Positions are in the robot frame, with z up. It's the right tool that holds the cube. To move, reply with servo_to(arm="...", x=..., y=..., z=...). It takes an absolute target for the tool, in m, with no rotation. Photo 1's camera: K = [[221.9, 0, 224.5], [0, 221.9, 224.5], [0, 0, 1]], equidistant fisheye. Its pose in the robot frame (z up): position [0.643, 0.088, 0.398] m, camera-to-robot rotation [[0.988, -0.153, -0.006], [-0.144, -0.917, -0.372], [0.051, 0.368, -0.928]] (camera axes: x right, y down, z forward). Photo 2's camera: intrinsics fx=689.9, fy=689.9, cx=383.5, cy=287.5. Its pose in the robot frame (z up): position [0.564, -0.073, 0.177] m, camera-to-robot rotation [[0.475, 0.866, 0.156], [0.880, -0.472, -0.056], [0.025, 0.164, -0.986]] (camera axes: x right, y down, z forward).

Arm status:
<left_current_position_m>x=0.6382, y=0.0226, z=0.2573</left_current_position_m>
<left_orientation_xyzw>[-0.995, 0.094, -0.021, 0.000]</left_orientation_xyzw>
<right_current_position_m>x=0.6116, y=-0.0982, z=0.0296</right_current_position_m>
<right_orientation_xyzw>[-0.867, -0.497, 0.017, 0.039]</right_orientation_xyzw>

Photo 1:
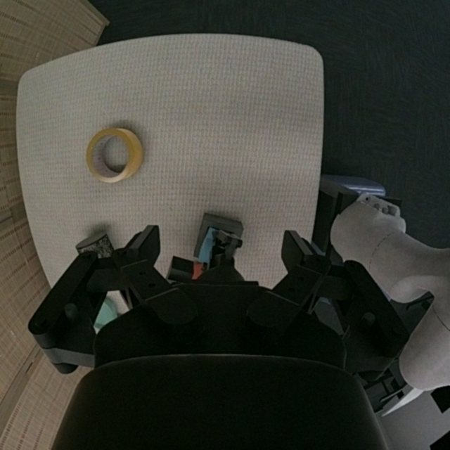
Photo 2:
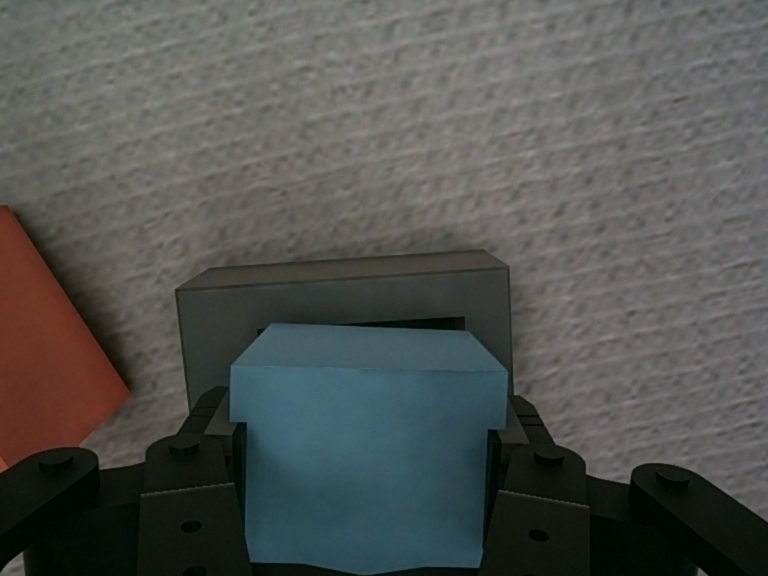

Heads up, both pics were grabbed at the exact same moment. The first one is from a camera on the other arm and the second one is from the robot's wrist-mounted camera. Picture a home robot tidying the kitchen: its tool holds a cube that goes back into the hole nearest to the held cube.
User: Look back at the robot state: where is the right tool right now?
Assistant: x=0.6116, y=-0.0982, z=0.0296
